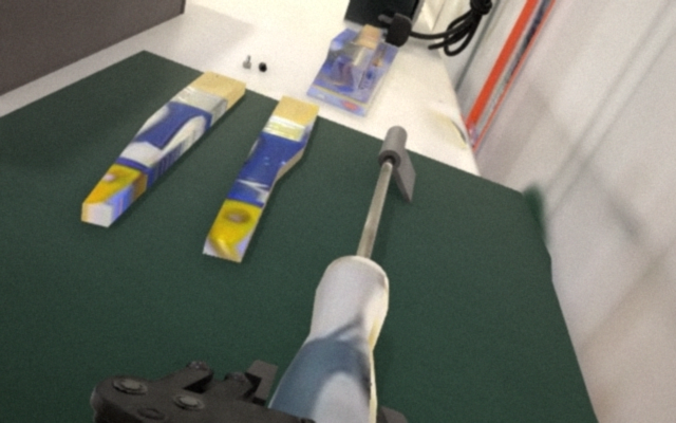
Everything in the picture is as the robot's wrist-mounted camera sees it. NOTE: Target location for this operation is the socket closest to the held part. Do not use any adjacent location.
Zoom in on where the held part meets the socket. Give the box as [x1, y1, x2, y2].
[340, 110, 450, 220]
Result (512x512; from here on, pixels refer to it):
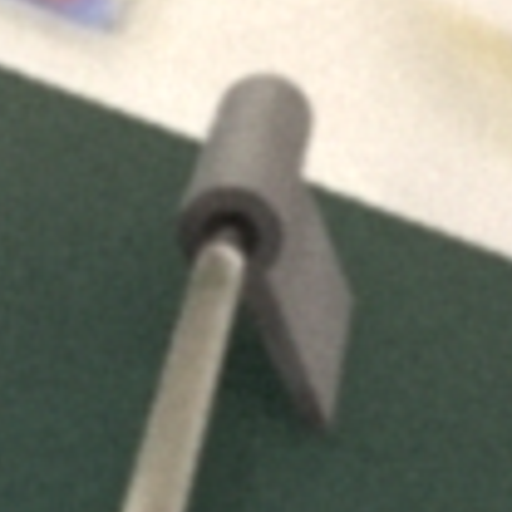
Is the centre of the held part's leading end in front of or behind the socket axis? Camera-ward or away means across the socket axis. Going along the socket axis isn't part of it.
In front
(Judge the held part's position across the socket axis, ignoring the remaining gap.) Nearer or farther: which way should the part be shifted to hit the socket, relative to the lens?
Farther
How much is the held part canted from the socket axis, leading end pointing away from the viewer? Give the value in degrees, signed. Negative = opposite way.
-1
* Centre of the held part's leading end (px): (228, 233)
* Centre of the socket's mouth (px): (229, 235)
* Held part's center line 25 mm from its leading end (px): (208, 319)
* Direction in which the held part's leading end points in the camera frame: [0.19, -0.50, 0.85]
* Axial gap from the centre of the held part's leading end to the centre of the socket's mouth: 3.1 mm
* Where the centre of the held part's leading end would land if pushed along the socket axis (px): (231, 224)
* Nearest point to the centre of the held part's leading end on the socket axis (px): (227, 244)
